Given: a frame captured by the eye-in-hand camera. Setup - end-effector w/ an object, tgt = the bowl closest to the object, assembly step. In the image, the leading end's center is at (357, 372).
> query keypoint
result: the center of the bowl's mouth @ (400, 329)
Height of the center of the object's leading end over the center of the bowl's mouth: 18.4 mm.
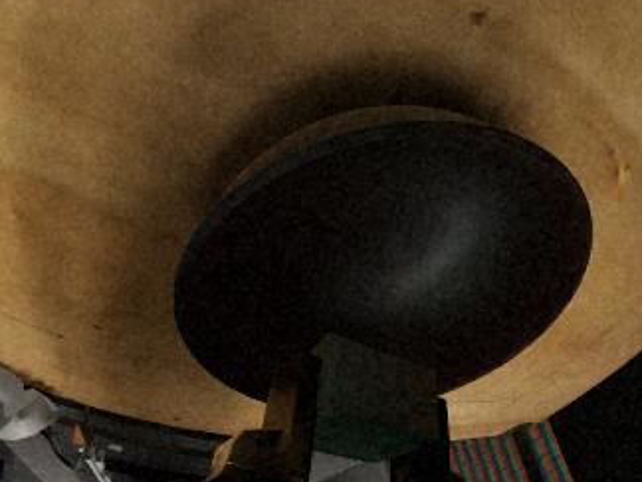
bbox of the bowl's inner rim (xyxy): [181, 136, 586, 412]
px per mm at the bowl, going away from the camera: 1.4
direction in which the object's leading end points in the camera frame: [0.04, -0.65, 0.76]
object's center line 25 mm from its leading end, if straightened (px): (371, 441)
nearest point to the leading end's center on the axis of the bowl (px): (412, 370)
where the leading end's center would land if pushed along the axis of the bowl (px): (349, 329)
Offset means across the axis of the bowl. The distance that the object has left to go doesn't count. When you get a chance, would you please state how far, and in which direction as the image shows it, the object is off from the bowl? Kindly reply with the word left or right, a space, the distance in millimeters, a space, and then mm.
left 19.0 mm
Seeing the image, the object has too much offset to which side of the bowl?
The left
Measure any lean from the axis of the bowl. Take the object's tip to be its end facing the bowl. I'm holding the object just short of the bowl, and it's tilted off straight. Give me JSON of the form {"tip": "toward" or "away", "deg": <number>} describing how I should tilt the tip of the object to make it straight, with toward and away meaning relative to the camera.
{"tip": "toward", "deg": 2.4}
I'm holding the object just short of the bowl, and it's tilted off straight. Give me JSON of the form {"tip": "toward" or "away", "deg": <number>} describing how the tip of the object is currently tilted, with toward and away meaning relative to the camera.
{"tip": "away", "deg": 2.4}
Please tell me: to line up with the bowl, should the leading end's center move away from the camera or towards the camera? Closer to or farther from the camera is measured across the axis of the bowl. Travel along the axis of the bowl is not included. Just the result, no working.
away
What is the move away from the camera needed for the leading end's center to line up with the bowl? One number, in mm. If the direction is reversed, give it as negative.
8.4
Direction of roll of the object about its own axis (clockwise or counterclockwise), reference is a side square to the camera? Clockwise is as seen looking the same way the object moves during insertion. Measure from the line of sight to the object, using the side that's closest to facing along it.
clockwise
